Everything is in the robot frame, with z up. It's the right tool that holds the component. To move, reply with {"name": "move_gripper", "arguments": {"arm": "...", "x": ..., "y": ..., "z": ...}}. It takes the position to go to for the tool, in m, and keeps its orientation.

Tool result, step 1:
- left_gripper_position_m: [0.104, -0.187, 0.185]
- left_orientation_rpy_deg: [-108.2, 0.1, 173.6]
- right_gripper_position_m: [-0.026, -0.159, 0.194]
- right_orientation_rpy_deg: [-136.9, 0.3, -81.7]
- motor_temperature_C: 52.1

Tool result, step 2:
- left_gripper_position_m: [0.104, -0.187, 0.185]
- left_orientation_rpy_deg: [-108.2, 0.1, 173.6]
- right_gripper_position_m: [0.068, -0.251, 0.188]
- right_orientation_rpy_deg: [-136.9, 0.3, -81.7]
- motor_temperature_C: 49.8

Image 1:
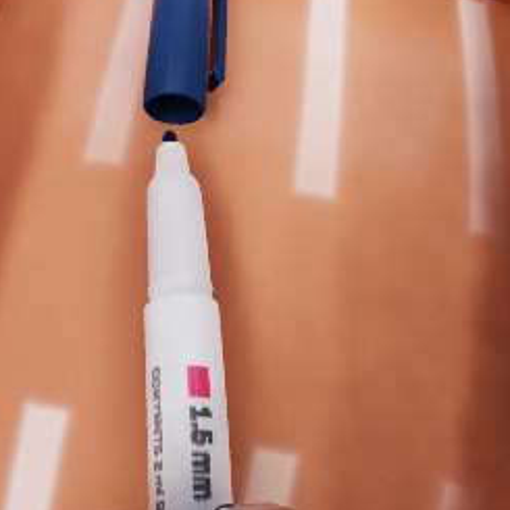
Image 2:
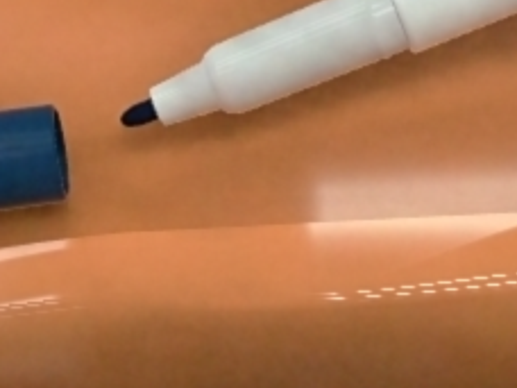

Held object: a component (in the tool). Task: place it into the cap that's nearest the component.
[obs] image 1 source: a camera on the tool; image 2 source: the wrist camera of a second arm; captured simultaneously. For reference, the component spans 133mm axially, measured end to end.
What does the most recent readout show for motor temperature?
49.8 C
